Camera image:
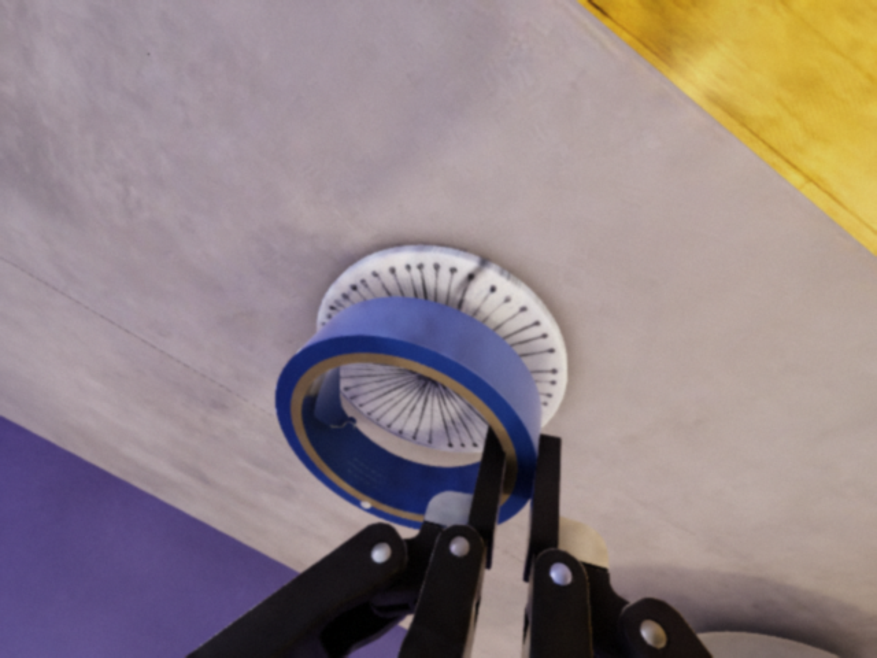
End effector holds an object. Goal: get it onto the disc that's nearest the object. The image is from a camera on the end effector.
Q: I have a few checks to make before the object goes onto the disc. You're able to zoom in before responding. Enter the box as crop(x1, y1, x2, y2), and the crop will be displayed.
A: crop(220, 110, 720, 610)
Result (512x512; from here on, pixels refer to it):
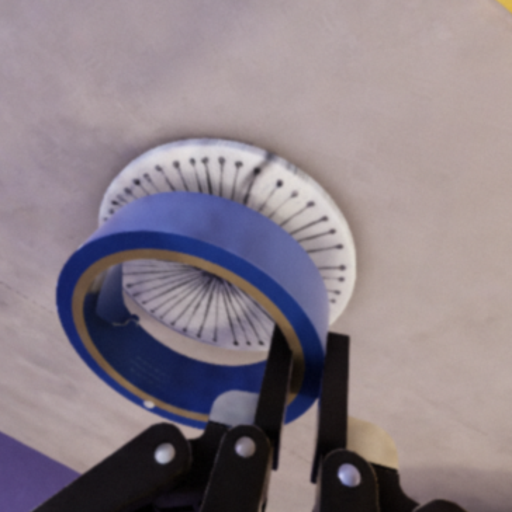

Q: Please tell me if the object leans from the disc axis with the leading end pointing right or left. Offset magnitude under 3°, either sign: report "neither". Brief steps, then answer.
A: Leading end at [203, 300]
20 mm back along its center line: [185, 339]
If it were straight, that would be at [186, 341]
The difference has a component of 2.0 px left
At about 2.87 px/mm, that's 2.0 / 2.87 = 0.7 mm
Its rear end leans asin(0.7 / 20) = 2° that way, so its leading end points right
So: neither

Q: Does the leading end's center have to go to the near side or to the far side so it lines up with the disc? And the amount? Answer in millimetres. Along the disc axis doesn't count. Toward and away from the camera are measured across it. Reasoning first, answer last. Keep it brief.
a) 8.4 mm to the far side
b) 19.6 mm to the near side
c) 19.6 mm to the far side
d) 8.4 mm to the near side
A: Leading end at [203, 300], disc at [217, 267]
Gap along the axis ≈ 11.1 mm
Pushed straight on, it lands at [211, 280]
Its miss has a component of 14.6 px to the far side
Scale that way ≈ 1.73 px/mm
Offset = 14.6 / 1.73 = 8.4 mm
So: d

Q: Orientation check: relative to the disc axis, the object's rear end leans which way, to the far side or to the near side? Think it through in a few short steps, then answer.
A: Leading end at [203, 300]
20 mm back along its center line: [185, 339]
If it were straight, that would be at [186, 341]
The difference has a component of 1.6 px to the near side
At about 1.68 px/mm, that's 1.6 / 1.68 = 1.0 mm
Its rear end leans asin(1.0 / 20) = 3° that way, so its leading end points to the far side
So: near side
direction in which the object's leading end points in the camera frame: [0.27, -0.52, 0.81]
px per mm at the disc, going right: 2.5
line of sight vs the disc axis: 45°
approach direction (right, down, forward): [0.25, -0.57, 0.78]
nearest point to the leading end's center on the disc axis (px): [209, 286]
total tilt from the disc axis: 3°
